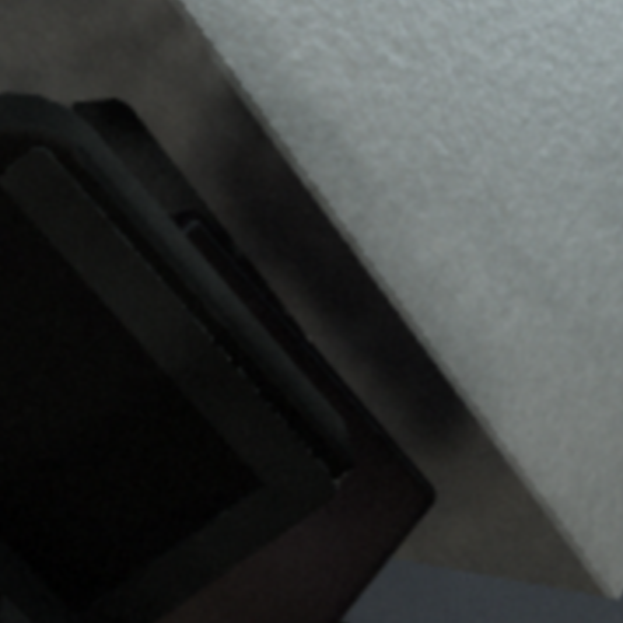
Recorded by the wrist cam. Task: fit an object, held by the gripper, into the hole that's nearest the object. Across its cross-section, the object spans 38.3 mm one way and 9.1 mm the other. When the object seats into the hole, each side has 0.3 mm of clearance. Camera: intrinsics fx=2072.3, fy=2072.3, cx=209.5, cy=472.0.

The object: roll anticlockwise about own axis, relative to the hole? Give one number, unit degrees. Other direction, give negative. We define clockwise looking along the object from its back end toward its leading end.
6
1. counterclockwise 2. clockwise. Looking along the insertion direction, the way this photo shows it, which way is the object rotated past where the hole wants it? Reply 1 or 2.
1
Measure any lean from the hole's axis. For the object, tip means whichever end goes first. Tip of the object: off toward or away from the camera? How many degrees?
Toward, 3°
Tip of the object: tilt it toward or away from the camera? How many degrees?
Away, 3°
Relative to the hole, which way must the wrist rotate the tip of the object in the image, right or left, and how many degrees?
Left, 2 degrees
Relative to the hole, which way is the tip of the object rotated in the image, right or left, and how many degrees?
Right, 2 degrees
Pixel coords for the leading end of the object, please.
(302, 353)
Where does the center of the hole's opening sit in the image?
(215, 257)
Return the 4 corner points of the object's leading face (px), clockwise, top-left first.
(151, 205), (198, 200), (448, 495), (395, 489)
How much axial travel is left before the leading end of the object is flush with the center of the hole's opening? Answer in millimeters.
3.1 mm
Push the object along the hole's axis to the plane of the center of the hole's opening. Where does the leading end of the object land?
(321, 329)
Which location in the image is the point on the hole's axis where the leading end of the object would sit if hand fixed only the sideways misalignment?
(196, 280)
